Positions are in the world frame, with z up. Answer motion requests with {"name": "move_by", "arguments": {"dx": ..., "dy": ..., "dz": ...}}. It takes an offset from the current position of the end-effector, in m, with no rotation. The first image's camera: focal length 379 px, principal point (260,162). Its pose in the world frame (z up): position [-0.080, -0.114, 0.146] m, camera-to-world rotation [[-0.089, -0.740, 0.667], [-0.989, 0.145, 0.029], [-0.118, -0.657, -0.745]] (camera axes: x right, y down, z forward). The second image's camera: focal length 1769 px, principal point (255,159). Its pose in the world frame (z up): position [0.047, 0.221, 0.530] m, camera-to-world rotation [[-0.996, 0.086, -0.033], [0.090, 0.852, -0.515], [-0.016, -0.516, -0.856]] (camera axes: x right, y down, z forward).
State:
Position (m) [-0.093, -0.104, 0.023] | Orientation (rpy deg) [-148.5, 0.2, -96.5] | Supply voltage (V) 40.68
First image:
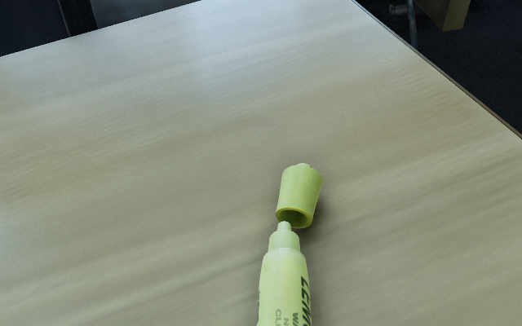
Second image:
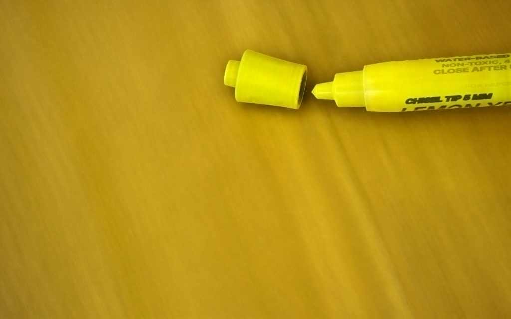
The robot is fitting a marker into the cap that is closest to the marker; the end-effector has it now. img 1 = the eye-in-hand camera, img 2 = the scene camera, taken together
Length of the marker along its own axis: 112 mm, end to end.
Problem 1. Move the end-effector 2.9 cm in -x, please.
{"name": "move_by", "arguments": {"dx": -0.029, "dy": 0.000, "dz": 0.000}}
